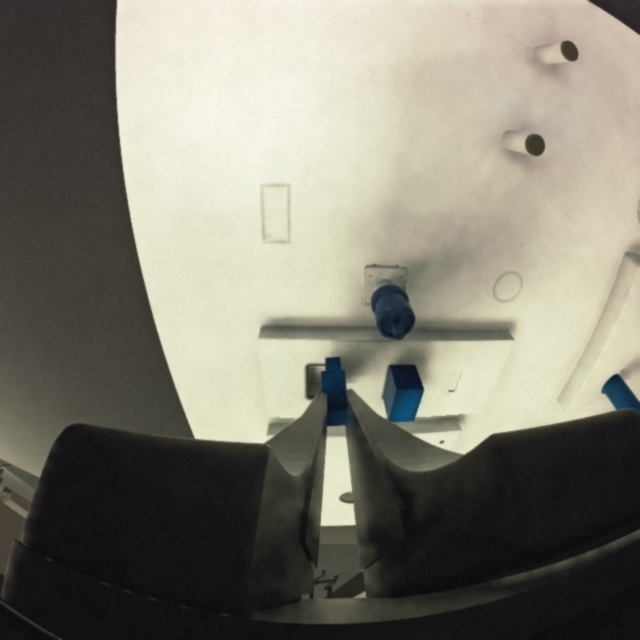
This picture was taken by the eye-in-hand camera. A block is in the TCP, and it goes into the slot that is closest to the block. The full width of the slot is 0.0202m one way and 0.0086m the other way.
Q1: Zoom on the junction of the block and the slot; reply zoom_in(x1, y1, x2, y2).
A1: zoom_in(260, 300, 390, 430)
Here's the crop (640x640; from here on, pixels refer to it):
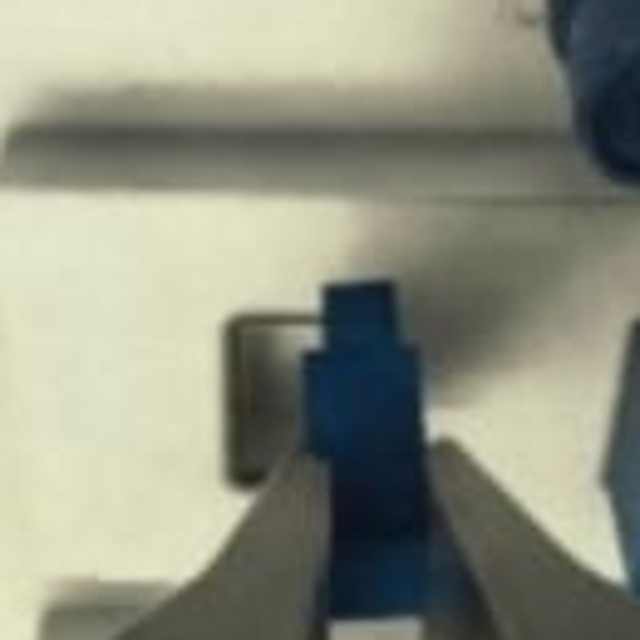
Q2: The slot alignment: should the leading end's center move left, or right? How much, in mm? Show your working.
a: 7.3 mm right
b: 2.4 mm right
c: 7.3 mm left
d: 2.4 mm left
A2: Leading end at [367, 357], slot at [287, 408]
Gap along the axis ≈ 0.3 mm
Pushed straight in, it lands at [367, 355]
Its miss has a component of 81.6 px right
Scale that way ≈ 11.12 px/mm
Offset = 81.6 / 11.12 = 7.3 mm
Final answer: c
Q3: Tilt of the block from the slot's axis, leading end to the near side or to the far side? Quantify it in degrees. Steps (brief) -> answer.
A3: If it were straight, the block would be seen about 43° from end-on
It's seen about 42° from end-on
Its tail end leans 43 - 42 = 1° to the near side, so its leading end points to the far side
Final answer: 1° to the far side
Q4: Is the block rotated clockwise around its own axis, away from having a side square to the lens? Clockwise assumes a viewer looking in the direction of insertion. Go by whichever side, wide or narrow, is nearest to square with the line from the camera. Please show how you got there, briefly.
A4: Across its leading end, its midline runs from [331, 361] to [403, 354]
Square to the camera, that would run from [331, 359] to [403, 356]
So it's rolled about 3° counterclockwise
Final answer: no
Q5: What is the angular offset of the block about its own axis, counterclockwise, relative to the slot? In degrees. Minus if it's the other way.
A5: 8
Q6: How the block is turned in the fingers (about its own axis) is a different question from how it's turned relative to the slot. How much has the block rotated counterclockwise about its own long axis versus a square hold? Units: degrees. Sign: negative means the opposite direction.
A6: 6
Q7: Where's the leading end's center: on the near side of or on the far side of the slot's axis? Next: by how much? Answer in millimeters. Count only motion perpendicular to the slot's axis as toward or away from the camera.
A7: 6.3 mm to the near side
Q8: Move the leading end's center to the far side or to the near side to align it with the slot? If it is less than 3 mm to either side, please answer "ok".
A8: far side
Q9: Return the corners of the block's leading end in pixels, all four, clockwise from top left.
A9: [320, 283], [395, 277], [410, 426], [341, 432]
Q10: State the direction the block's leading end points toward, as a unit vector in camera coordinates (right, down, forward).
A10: [0.01, -0.54, 0.84]
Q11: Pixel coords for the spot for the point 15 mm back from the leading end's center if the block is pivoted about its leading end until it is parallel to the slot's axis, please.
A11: [374, 481]
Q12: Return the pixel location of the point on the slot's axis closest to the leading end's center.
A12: [287, 411]
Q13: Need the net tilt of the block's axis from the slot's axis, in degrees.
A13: 1
